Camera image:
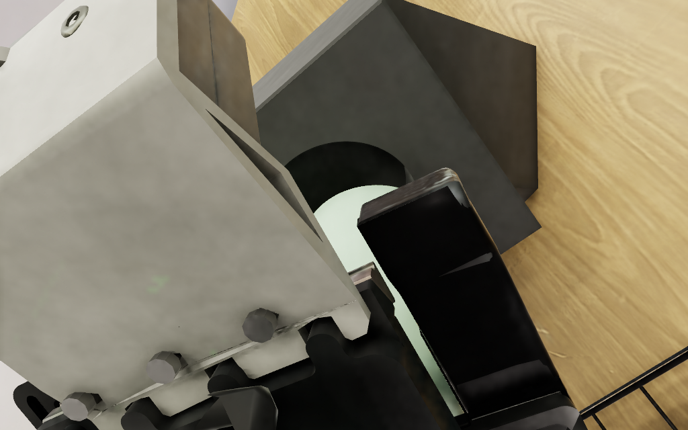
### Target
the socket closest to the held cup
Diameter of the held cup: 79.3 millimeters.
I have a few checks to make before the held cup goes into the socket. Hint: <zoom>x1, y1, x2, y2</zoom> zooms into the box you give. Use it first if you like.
<zoom>190, 60, 550, 420</zoom>
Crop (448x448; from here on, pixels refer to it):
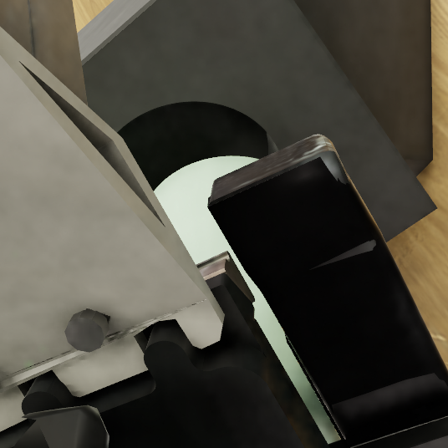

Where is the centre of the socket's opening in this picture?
(190, 193)

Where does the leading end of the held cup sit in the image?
(231, 237)

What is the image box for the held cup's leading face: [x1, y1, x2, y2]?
[139, 155, 324, 307]

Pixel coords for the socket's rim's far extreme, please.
(212, 266)

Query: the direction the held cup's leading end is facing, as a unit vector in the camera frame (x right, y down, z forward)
[0.02, -0.51, 0.86]

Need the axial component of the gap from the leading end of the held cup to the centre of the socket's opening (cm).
0.82

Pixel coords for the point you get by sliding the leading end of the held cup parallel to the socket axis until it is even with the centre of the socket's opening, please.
(227, 226)

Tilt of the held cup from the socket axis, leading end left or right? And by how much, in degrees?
8 deg right

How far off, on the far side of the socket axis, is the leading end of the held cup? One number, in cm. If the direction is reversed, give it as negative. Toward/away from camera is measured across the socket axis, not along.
2.19

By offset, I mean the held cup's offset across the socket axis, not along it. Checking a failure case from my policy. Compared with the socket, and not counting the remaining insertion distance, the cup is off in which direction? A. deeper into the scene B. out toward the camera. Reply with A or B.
A
